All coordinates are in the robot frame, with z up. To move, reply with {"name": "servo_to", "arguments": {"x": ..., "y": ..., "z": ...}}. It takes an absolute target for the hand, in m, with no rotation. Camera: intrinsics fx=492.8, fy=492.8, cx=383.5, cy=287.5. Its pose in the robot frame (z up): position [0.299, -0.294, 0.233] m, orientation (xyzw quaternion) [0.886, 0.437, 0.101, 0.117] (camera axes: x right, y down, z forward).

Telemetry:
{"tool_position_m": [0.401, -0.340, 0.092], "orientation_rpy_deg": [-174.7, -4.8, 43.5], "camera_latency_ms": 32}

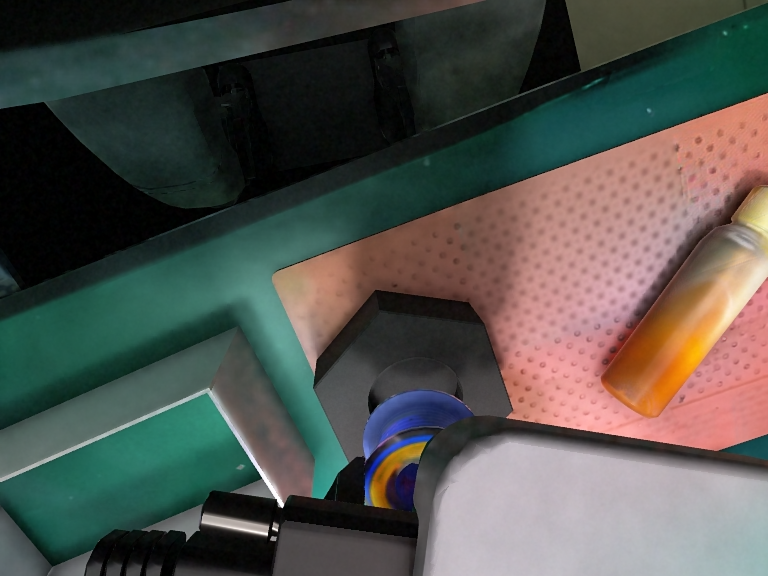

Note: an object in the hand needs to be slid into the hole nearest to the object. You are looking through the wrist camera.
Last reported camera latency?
32 ms

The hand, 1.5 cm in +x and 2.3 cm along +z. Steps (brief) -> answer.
Now at [0.401, -0.340, 0.092]
Move by [0.015, 0.000, 0.023]
x: 0.401 + 0.015 = 0.416
y: -0.340 + 0.000 = -0.340
z: 0.092 + 0.023 = 0.115
Final answer: {"name": "servo_to", "arguments": {"x": 0.416, "y": -0.340, "z": 0.115}}

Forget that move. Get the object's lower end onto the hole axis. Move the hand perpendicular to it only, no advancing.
{"name": "servo_to", "arguments": {"x": 0.410, "y": -0.342, "z": 0.092}}
